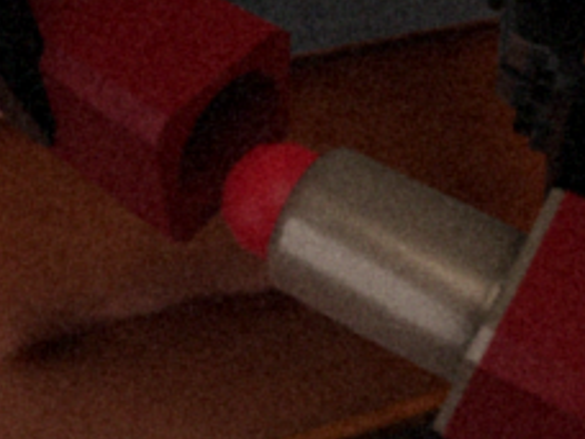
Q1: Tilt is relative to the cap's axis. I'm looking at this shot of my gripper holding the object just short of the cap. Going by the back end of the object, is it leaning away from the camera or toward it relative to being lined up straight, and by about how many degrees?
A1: Away from the camera, 2°

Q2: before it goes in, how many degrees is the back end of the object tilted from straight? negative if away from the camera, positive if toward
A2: -2°

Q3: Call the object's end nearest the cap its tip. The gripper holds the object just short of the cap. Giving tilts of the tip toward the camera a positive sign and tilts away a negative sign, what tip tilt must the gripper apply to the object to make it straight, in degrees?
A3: -2°

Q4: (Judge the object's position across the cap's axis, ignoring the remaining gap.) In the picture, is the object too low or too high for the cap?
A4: It's too low in the picture.

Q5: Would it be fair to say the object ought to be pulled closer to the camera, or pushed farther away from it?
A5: pushed

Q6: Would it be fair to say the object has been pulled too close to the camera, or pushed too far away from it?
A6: pulled

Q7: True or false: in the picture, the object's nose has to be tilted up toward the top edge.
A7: True

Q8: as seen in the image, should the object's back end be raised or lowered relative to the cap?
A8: it should be lowered.
